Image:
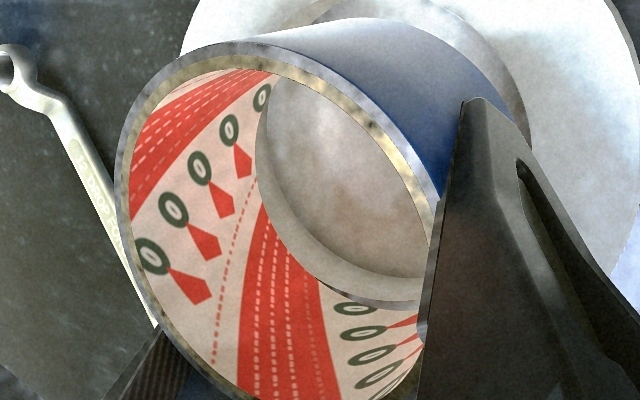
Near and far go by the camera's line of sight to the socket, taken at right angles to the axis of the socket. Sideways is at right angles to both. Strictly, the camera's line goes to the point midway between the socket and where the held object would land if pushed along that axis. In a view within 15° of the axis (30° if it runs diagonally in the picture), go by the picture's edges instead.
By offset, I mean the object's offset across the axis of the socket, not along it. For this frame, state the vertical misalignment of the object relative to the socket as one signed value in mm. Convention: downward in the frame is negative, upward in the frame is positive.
-6.5 mm
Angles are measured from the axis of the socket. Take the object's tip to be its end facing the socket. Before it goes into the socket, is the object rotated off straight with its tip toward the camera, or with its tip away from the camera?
It's rotated with its tip toward the camera.
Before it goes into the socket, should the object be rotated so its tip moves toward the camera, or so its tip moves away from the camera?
It should be rotated so its tip moves away from the camera.
